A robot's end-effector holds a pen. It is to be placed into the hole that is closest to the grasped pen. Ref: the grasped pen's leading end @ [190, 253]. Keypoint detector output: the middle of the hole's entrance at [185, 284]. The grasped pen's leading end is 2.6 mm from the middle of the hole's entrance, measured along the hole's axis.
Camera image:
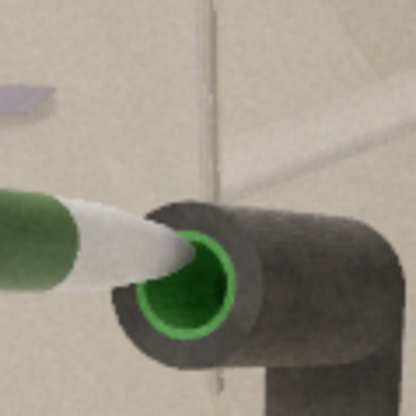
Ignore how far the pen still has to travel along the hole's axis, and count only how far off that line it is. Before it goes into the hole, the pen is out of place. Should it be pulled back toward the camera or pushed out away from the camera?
Pushed out
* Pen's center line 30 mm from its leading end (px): [45, 243]
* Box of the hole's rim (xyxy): [144, 239, 227, 330]
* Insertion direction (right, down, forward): [0.54, 0.05, 0.84]
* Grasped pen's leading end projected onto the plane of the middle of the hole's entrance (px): [201, 254]
